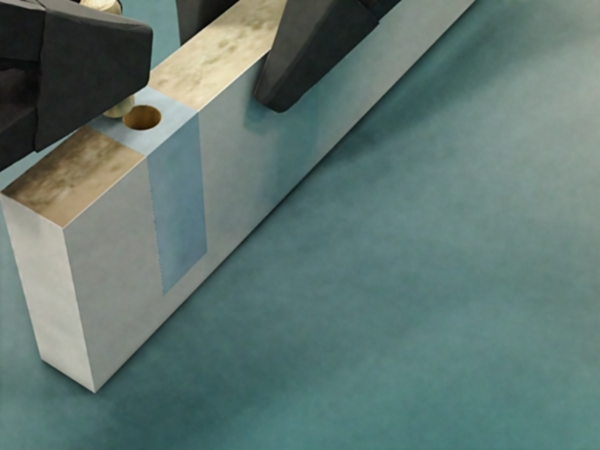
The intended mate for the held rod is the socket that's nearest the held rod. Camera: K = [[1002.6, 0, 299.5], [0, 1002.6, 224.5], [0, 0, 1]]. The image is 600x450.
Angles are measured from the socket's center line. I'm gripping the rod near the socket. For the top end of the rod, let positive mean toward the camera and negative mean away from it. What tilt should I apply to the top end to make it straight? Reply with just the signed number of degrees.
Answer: 3.2
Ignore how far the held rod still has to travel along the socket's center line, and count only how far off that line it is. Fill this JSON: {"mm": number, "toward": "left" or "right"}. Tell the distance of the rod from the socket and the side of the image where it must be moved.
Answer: {"mm": 4.9, "toward": "right"}
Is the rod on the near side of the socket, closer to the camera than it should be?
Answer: No
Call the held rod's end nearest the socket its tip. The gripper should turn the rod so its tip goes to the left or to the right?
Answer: So the tip goes to the left.
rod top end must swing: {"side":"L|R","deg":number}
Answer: {"side":"R","deg":3.0}
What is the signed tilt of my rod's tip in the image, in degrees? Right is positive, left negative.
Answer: 3.0°
